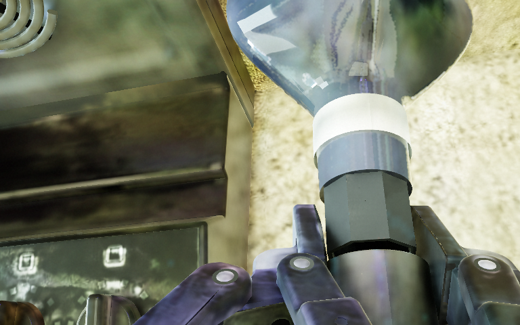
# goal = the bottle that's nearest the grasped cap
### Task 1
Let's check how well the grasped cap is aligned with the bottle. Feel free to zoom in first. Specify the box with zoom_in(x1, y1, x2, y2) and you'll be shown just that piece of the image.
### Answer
zoom_in(310, 155, 480, 325)
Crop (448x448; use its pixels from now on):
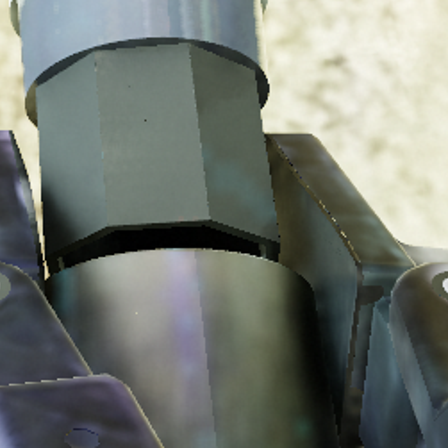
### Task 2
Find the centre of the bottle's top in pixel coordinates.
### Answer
[161, 268]
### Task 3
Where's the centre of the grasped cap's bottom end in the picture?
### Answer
[164, 307]
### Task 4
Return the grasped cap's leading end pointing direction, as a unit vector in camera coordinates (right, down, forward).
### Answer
[0.03, -0.83, 0.56]
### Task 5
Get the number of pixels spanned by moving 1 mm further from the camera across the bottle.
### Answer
3.4
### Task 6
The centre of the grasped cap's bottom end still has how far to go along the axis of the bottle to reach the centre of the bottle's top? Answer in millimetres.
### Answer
3 mm
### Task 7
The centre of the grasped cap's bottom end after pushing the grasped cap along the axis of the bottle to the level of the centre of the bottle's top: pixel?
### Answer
[161, 279]
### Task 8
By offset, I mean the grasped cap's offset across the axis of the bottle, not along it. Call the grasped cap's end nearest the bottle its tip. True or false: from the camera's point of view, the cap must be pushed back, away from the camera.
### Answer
False
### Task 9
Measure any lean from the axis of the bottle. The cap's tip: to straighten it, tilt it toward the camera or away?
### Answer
Toward, by 2°.
